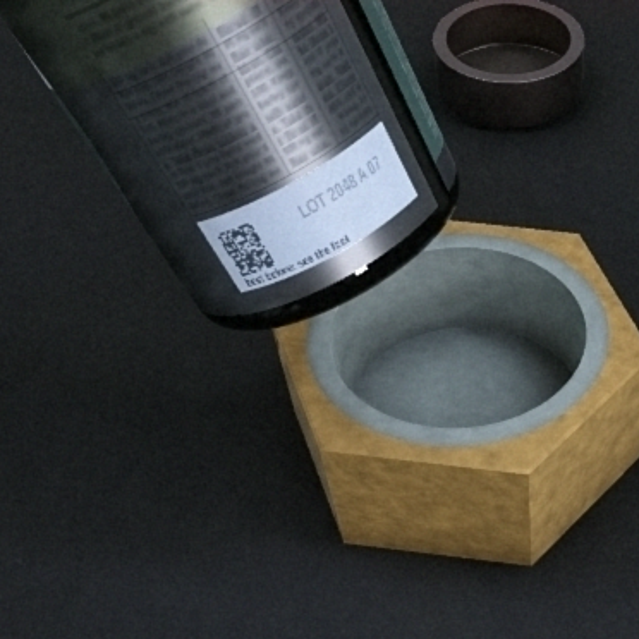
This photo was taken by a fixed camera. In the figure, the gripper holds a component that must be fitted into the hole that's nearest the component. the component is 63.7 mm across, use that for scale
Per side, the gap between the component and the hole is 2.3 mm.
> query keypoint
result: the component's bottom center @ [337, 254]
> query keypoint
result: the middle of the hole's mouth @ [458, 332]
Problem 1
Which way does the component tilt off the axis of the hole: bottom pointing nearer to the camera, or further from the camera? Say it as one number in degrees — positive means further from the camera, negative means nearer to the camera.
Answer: -17
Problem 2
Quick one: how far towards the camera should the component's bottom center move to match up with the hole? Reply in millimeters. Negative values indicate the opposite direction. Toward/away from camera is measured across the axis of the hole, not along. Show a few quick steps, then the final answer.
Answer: Bottom at [337, 254], hole at [458, 332]
Gap along the axis ≈ 45.3 mm
Pushed straight in, it lands at [366, 401]
Its miss has a component of 58.4 px nearer to the camera
Scale that way ≈ 2.75 px/mm
Offset = 58.4 / 2.75 = 21.2 mm
=> -21.2
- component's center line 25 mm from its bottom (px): [276, 145]
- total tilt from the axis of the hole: 26°
